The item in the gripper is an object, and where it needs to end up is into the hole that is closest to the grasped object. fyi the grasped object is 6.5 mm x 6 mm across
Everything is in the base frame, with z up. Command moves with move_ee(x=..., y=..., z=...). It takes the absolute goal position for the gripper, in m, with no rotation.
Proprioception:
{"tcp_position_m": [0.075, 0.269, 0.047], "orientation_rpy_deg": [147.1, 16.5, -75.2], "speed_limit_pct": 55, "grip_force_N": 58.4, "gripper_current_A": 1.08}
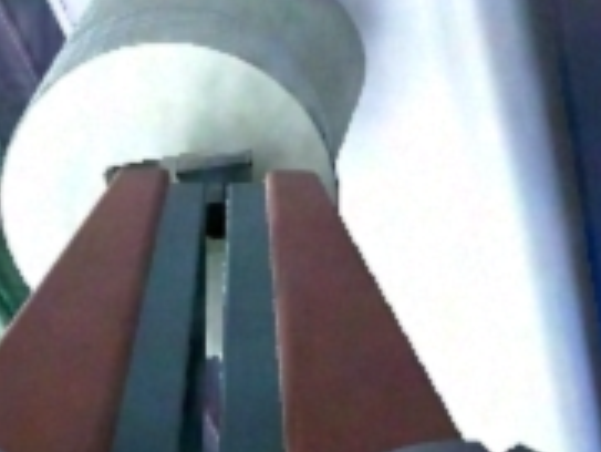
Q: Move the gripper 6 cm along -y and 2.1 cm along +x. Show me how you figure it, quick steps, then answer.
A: Now at [0.075, 0.269, 0.047]
Move by [0.021, -0.060, 0.000]
x: 0.075 + 0.021 = 0.096
y: 0.269 - 0.060 = 0.209
z: 0.047 + 0.000 = 0.047
Answer: move_ee(x=0.096, y=0.209, z=0.047)

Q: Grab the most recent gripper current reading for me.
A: 1.08 A
